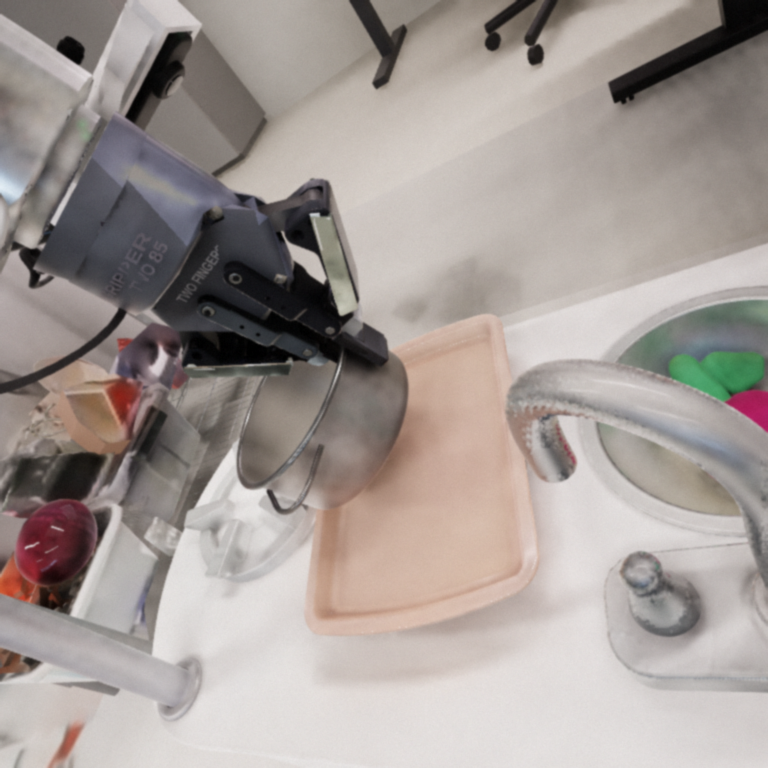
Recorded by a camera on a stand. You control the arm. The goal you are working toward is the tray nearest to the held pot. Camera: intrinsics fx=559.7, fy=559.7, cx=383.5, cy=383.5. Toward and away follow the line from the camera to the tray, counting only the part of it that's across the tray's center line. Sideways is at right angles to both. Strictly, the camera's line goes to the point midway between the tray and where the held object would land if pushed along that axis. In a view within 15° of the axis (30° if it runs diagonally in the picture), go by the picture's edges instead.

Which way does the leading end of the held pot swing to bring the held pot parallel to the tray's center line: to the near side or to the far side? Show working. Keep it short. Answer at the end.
If it were straight, the held pot would be seen about 52° from end-on
It's seen about 62° from end-on
Its rear end leans 62 - 52 = 10° to the far side, so its leading end points to the near side
So: Far side
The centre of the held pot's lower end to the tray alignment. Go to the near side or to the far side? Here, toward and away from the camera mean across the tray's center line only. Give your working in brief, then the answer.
Leading end at (356, 430), tray at (409, 454)
Gap along the axis ≈ 25.2 mm
Pushed straight in, it lands at (377, 449)
Its miss has a component of 27.0 px to the far side
Scale that way ≈ 1.0 px/mm
Offset = 27.0 / 1.0 = 27.0 mm
So: Near side
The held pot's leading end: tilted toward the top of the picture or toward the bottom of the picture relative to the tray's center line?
Up
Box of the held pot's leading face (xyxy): [310, 358, 410, 508]
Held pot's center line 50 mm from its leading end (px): (293, 398)
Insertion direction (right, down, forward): [0.55, 0.58, 0.60]
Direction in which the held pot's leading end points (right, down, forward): [0.77, 0.44, 0.47]
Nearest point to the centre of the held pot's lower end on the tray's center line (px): (388, 434)
